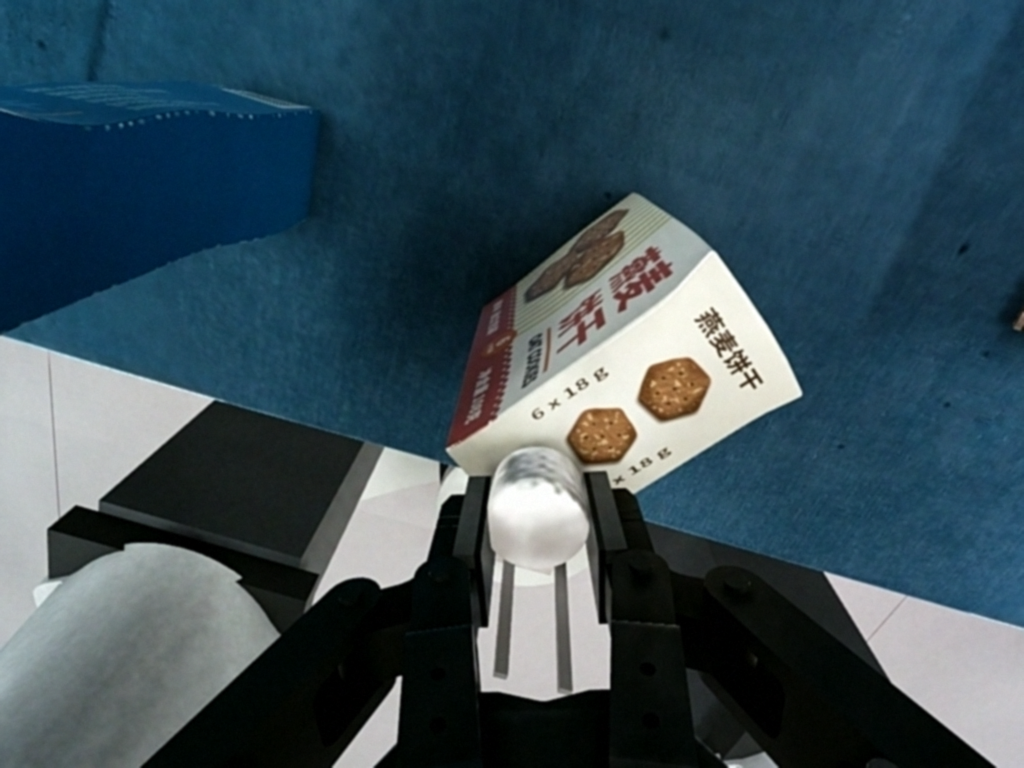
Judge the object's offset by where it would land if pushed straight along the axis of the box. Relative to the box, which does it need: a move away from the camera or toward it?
toward
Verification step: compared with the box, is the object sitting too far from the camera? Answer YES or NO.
YES
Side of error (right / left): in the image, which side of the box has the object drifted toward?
Left
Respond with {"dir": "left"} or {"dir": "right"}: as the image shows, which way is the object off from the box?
{"dir": "left"}
